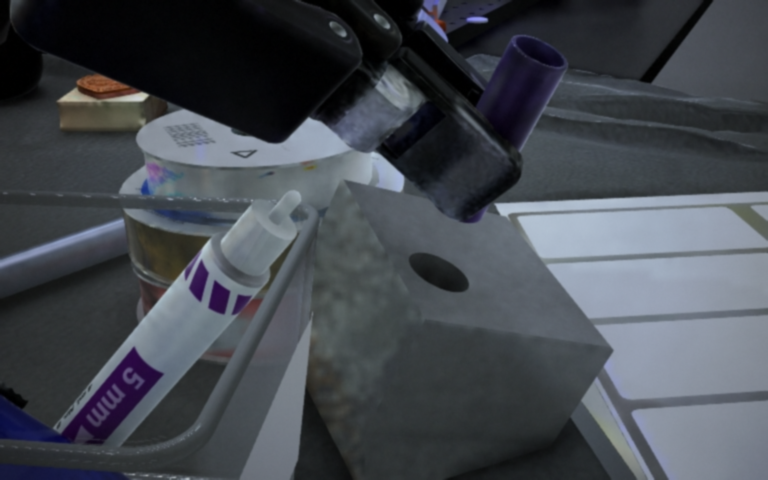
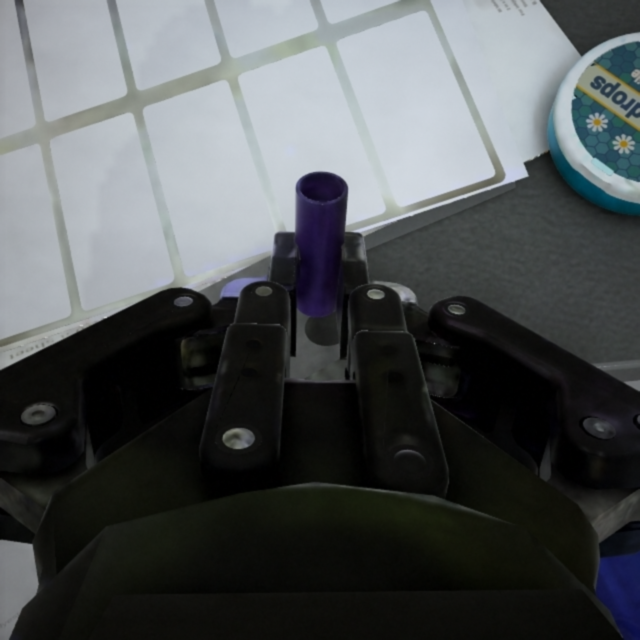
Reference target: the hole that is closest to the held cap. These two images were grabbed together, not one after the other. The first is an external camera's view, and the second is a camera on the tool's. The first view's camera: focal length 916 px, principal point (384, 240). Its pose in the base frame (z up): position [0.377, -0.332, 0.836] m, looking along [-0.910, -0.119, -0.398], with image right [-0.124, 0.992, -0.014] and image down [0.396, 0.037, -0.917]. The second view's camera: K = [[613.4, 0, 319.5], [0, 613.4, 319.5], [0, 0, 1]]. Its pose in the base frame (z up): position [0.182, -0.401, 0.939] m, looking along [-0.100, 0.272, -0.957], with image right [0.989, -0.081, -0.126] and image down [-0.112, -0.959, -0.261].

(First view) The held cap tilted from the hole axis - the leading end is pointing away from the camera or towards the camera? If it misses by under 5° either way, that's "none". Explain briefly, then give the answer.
If it were straight, the held cap would be seen about 69° from end-on
It's seen about 59° from end-on
Its rear end leans 69 - 59 = 10° towards the camera, so its leading end points away from the camera
So: Away
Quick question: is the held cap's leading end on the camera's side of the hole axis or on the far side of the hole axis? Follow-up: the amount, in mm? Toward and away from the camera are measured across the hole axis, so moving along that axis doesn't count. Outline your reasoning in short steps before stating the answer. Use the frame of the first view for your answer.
The first view: leading end at (456, 204), hole at (439, 272)
The second view: leading end at (316, 300), hole at (328, 326)
Let g be the gap along the axis, d the offset away from the first view's camera, and s the offset to the right in the first view
s ≈ -4.0 mm
In the first view it looks 16.9 mm out along the axis: 0.91 g + 0.42 d = 16.9
In the second view it looks -2.2 mm across the axis (right is positive): -0.97 d + 0.25 s = -2.2
Solving: g = 18.0 mm, d = 1.2 mm
So: Far side, 1.2 mm
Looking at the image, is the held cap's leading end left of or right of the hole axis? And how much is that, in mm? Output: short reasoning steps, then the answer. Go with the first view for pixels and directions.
Leading end at (456, 204), hole at (439, 272)
Gap along the axis ≈ 18.1 mm
Pushed straight in, it lands at (426, 262)
Its miss has a component of 15.6 px left
Scale that way ≈ 3.88 px/mm
Offset = 15.6 / 3.88 = 4.0 mm
So: Left, 4.0 mm
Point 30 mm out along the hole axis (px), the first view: (491, 173)
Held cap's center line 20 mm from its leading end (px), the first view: (491, 141)
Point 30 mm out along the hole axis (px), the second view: (316, 265)
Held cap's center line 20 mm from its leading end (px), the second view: (318, 255)
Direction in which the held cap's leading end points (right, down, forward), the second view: [-0.03, 0.64, 0.76]
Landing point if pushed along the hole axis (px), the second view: (324, 335)
